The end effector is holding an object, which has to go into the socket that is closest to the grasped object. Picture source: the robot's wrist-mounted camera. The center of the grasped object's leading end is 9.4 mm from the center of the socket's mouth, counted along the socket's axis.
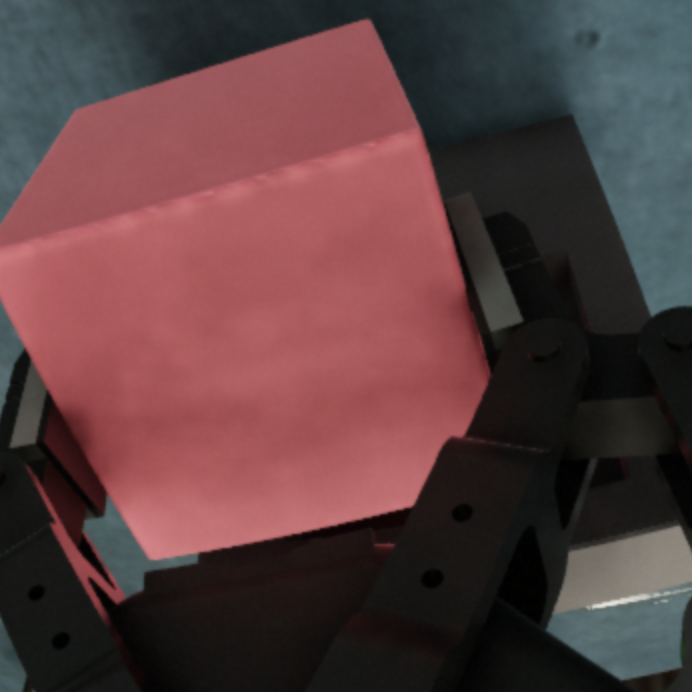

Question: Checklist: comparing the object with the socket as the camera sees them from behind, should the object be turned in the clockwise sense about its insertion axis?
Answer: Yes
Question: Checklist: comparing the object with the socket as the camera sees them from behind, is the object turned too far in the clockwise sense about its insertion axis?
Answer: No
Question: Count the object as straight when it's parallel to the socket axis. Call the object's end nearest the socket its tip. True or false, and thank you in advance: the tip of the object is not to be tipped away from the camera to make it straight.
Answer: False
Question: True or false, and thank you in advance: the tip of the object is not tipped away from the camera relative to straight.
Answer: True
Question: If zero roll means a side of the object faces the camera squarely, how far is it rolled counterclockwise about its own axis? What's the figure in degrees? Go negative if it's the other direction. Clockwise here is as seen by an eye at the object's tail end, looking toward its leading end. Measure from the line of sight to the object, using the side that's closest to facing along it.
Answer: -12
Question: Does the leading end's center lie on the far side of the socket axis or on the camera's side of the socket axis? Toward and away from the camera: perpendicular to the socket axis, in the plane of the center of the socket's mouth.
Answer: camera's side
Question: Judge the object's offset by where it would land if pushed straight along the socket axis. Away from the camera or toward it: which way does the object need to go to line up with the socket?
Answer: away
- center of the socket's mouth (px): [441, 385]
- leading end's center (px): [321, 414]
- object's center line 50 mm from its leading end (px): [244, 216]
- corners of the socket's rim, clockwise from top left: [295, 307], [566, 247], [631, 479], [282, 542]
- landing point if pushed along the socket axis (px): [333, 439]
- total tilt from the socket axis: 12°
